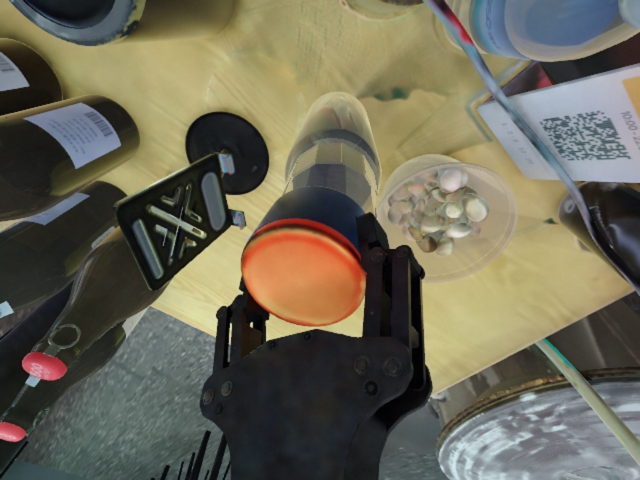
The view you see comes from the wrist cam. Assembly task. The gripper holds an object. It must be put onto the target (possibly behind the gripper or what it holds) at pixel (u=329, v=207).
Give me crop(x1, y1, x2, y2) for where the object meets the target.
crop(230, 100, 440, 310)
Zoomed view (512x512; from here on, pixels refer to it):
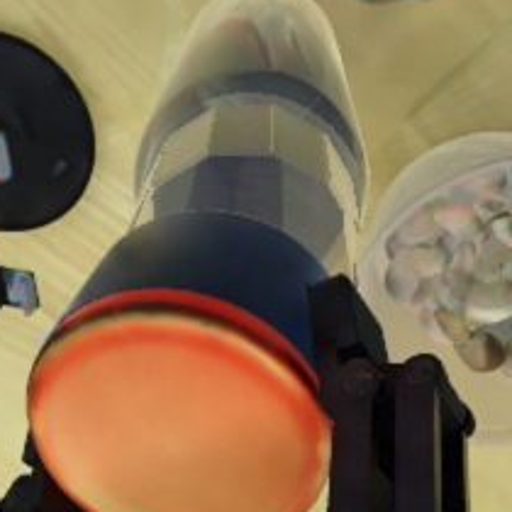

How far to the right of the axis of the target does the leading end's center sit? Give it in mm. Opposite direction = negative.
-4.5

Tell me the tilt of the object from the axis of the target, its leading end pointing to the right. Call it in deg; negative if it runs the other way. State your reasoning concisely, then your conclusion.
Leading end at (216, 334)
30 mm back along its center line: (185, 409)
If it were straight, that would be at (205, 417)
The difference has a component of 20.9 px to the left
At about 4.95 px/mm, that's 20.9 / 4.95 = 4.2 mm
Its tail end leans asin(4.2 / 30) = 8° that way, so its leading end points to the right
Answer: +8

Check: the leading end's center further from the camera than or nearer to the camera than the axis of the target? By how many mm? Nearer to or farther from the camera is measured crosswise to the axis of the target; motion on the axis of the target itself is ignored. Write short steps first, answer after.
Leading end at (216, 334), target at (243, 262)
Gap along the axis ≈ 11.3 mm
Pushed straight on, it lands at (219, 309)
Its miss has a component of 49.3 px further from the camera
Scale that way ≈ 3.57 px/mm
Offset = 49.3 / 3.57 = 13.8 mm
Answer: Further, 13.8 mm

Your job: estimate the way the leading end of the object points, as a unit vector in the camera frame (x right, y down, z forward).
[0.20, -0.51, 0.84]

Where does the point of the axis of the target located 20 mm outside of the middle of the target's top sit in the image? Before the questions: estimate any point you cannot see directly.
(239, 306)

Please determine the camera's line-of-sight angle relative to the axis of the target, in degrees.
28°

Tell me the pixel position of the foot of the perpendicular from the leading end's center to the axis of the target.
(241, 286)
